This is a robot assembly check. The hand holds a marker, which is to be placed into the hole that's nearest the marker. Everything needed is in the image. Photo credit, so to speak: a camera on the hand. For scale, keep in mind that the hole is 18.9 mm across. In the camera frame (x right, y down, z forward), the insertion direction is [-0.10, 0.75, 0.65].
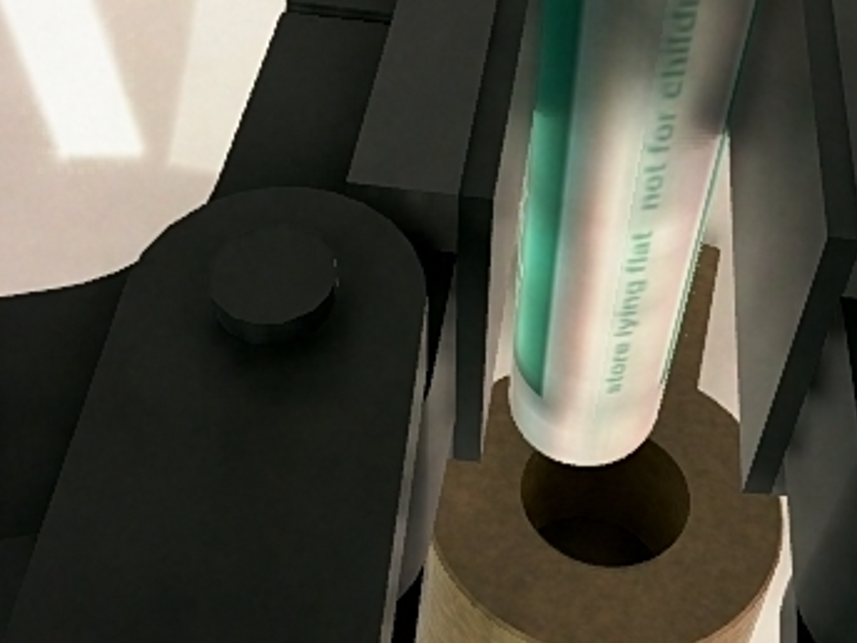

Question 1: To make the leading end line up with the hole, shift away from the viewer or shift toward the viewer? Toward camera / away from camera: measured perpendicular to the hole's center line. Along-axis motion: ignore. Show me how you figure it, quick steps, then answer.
Leading end at (583, 403), hole at (605, 492)
Gap along the axis ≈ 17.3 mm
Pushed straight in, it lands at (565, 504)
Its miss has a component of 19.7 px toward the viewer
Scale that way ≈ 7.55 px/mm
Offset = 19.7 / 7.55 = 2.6 mm
Final answer: Away
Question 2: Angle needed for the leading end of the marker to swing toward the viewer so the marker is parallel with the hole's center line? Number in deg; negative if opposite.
10
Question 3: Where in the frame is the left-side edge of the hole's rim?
(521, 475)
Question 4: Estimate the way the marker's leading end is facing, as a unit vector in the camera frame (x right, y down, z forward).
[-0.07, 0.63, 0.77]
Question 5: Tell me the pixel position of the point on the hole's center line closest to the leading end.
(625, 391)
